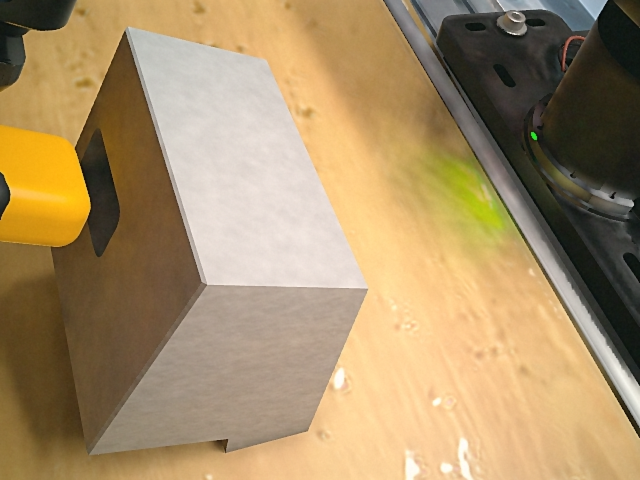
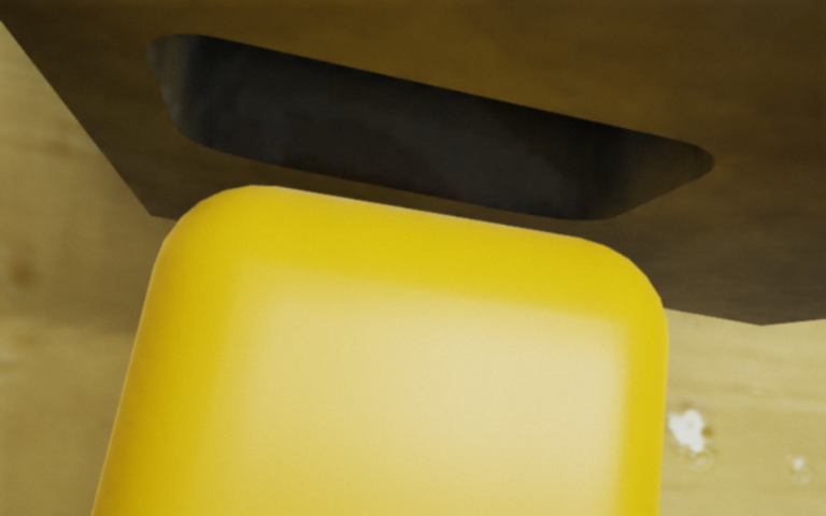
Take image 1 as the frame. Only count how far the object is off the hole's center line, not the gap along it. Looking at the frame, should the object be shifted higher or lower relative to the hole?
Higher
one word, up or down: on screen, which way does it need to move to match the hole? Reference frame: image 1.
up
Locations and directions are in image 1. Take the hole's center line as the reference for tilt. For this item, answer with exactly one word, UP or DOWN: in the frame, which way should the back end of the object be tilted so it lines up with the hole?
DOWN
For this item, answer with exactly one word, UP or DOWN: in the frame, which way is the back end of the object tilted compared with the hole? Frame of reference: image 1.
UP
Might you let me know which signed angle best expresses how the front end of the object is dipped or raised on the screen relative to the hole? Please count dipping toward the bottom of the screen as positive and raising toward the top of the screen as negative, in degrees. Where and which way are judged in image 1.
+2.9°
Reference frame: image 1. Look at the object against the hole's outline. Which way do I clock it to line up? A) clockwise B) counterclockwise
A
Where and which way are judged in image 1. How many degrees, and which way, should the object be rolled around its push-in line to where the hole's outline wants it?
6.9° clockwise.
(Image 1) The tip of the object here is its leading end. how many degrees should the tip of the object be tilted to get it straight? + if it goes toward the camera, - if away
+1.8°
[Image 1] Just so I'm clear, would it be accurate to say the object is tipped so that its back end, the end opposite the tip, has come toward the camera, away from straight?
Yes
